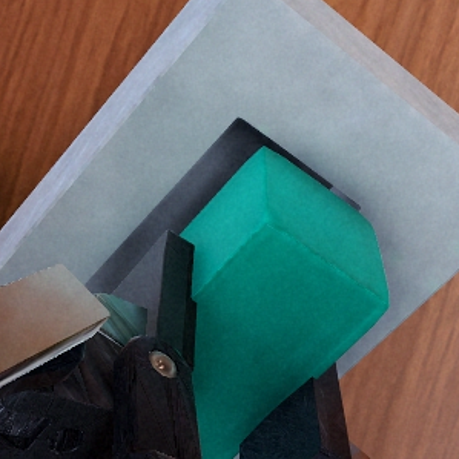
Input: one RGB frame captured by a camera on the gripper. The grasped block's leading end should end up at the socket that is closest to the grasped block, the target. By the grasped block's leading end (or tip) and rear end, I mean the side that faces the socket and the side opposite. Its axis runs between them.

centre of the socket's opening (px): (200, 268)
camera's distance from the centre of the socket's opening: 19.1 cm
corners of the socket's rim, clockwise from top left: (237, 113), (362, 207), (169, 398), (47, 325)
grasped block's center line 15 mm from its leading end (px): (223, 326)
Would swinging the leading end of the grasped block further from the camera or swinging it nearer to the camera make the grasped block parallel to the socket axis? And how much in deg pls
1° nearer
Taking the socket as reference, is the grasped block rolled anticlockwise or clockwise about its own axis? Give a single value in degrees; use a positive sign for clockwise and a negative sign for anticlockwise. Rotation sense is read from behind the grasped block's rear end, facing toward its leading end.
-1
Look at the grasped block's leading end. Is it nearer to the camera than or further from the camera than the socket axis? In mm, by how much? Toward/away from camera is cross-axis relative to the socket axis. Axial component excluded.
2.7 mm further
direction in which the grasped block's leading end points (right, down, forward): [-0.02, -0.47, 0.88]
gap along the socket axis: 0.9 mm
